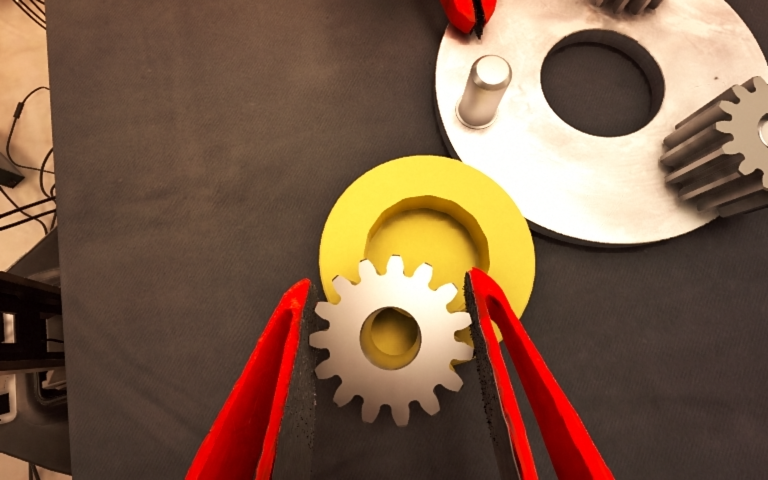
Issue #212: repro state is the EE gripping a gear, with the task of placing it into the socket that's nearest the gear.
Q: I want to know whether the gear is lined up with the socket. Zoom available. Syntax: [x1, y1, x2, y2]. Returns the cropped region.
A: [190, 70, 600, 480]
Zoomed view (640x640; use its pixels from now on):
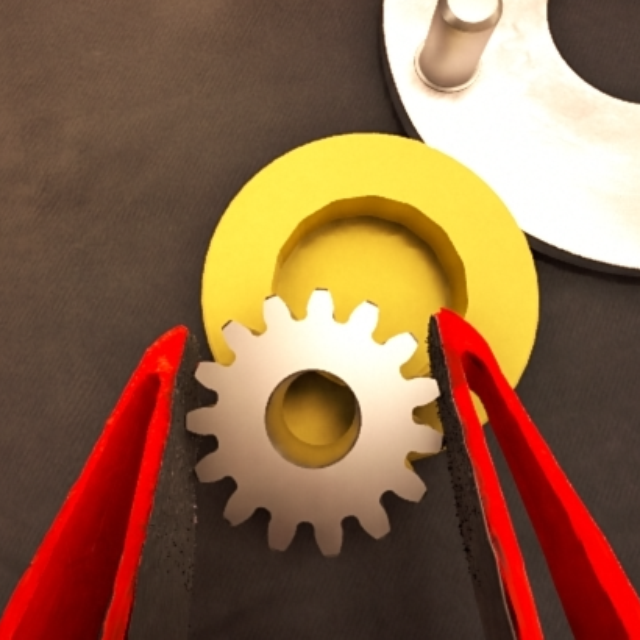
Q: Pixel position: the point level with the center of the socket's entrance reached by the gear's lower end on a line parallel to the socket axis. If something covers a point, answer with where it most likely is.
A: [318, 406]
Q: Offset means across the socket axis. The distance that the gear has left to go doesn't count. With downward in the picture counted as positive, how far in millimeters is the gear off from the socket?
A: +25 mm
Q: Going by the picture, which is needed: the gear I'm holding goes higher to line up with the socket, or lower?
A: higher
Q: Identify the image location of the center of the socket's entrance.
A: [369, 288]
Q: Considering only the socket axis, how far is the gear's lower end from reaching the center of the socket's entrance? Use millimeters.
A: Can't tell exactly from nearly end-on: about 0 to 12 mm. A side view would help.
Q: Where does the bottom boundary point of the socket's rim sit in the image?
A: [371, 389]
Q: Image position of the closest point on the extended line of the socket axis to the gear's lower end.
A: [370, 286]
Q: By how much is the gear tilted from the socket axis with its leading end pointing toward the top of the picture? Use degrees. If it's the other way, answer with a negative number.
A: 3
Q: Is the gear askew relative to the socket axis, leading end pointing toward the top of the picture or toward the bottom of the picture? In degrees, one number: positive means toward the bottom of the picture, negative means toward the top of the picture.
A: -3
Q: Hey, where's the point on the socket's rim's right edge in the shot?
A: [468, 288]
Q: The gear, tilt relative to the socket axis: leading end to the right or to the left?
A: Right
